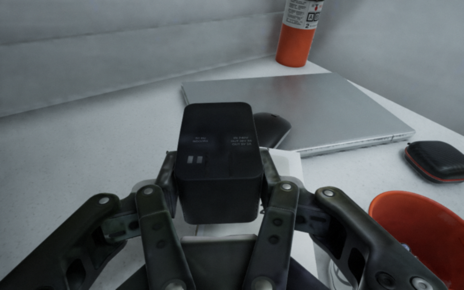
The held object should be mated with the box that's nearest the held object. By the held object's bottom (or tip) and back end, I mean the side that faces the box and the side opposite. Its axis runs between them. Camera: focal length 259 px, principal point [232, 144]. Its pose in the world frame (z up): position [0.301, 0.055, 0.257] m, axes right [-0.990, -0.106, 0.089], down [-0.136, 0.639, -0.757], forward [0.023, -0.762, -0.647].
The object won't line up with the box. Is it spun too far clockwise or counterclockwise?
It's spun 9° too far counterclockwise.
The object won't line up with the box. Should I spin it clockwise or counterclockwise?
Spin it 9° clockwise.
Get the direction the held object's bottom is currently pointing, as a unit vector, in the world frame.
[-0.08, -0.01, -1.00]
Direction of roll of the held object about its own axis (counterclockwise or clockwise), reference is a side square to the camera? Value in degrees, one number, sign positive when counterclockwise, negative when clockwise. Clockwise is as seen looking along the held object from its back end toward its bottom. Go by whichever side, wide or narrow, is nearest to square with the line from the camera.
-1
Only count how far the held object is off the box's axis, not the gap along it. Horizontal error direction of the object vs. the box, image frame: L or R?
L
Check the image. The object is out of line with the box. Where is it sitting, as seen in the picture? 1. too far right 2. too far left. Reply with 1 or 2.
2
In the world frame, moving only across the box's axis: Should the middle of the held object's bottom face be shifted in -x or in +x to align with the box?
-x
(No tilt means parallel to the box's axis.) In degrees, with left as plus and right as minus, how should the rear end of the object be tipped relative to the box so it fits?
-5°
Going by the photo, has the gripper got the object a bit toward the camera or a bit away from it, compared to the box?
A bit toward the camera, 11.4 mm.
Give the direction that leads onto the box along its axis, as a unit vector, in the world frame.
[0.00, 0.00, -1.00]
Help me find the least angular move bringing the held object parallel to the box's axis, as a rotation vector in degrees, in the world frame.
[0, -5, 0]
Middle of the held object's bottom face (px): [220, 178]
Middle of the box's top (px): [255, 197]
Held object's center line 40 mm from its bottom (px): [218, 133]
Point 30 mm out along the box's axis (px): [261, 172]
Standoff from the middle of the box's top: 28.7 mm
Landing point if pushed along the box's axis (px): [217, 202]
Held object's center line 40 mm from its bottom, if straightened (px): [223, 134]
